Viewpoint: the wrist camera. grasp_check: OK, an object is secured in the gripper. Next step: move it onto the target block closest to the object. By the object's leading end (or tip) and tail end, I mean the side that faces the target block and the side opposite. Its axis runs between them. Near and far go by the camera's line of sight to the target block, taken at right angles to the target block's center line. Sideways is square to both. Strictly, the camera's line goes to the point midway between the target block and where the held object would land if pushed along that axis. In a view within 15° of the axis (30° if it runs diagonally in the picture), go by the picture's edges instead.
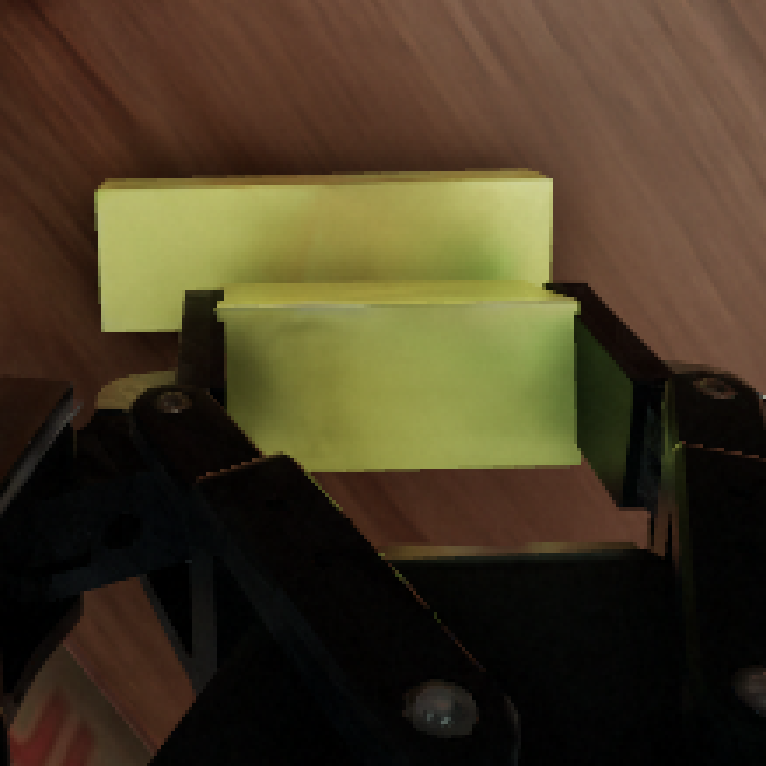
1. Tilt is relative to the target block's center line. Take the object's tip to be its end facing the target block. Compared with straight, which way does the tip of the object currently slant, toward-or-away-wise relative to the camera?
Away from the camera

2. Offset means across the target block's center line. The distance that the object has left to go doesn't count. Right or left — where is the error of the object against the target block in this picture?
Right

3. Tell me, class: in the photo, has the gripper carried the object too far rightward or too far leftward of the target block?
It has carried it too far rightward.

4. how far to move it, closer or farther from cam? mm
closer, 20 mm

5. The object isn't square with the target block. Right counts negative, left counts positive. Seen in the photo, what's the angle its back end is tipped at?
-3°

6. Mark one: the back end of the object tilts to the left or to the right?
right

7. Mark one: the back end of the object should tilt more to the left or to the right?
left
